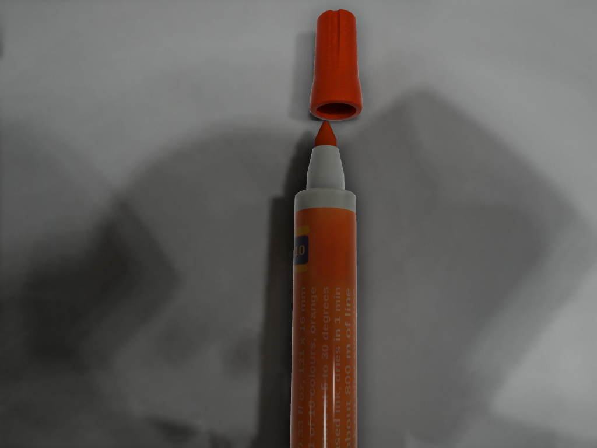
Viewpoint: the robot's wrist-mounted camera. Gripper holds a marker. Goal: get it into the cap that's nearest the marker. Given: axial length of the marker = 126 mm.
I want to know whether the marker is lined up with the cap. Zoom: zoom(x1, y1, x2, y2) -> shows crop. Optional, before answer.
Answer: zoom(250, 80, 390, 220)
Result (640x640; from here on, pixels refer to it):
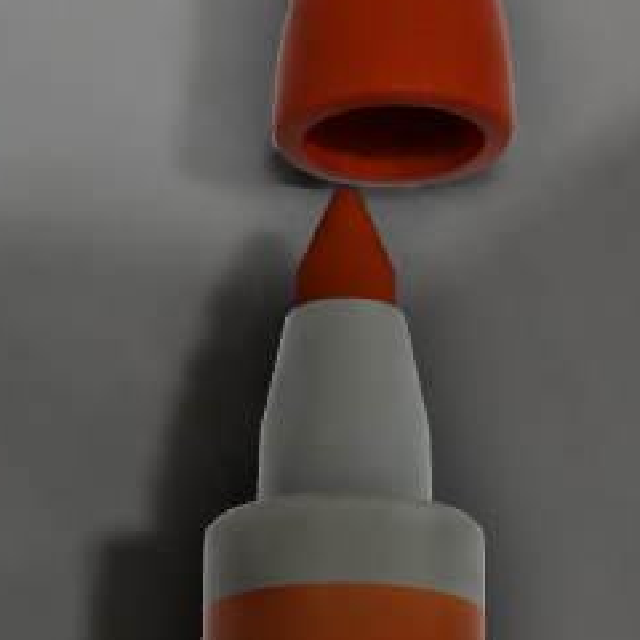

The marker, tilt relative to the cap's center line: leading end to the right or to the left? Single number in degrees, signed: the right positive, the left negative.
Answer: 0

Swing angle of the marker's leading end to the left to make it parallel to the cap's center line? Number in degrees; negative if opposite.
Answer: 0

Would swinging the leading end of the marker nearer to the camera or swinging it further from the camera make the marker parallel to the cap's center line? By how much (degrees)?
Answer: nearer, 3 degrees

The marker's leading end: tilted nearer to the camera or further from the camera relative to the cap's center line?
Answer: further
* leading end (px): (346, 188)
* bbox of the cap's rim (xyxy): [301, 105, 485, 178]
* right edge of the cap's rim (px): (485, 142)
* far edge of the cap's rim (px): (391, 178)
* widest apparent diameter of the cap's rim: 184 px
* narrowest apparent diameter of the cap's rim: 73 px
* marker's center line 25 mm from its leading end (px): (343, 585)
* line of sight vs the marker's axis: 65 degrees
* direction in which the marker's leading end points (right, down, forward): [0.02, -0.98, 0.22]
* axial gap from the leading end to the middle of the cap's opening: 2.9 mm
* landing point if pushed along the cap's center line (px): (346, 143)
